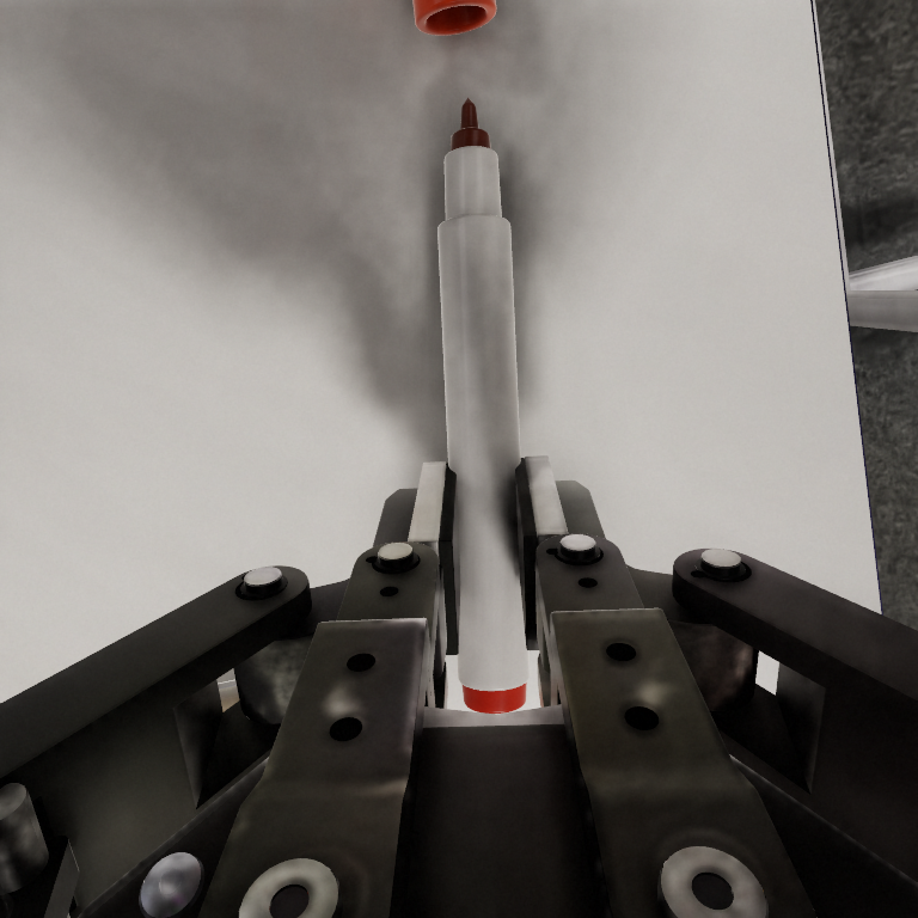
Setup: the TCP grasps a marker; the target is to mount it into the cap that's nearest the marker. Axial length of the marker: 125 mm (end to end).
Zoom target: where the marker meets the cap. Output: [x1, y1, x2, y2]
[340, 0, 610, 270]
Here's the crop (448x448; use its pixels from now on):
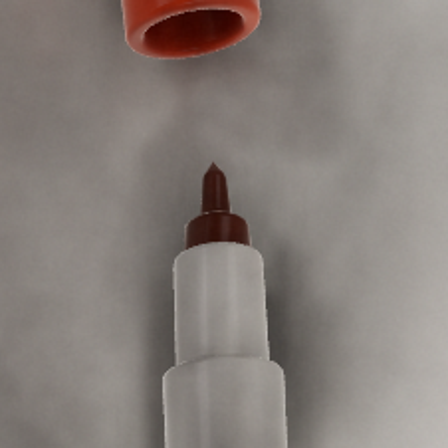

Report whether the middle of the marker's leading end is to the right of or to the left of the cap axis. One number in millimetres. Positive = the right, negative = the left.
0

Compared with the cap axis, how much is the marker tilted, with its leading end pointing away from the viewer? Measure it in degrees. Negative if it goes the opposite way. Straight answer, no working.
13

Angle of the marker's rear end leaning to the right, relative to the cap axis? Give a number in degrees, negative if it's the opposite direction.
-5

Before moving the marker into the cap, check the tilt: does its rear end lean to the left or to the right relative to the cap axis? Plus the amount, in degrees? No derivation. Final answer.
Left, 5°
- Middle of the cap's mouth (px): [193, 32]
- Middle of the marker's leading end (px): [213, 161]
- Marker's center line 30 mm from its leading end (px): [224, 406]
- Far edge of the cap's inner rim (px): [196, 51]
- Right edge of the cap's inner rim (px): [243, 23]
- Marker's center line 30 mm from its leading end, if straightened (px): [246, 413]
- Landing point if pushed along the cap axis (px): [196, 30]
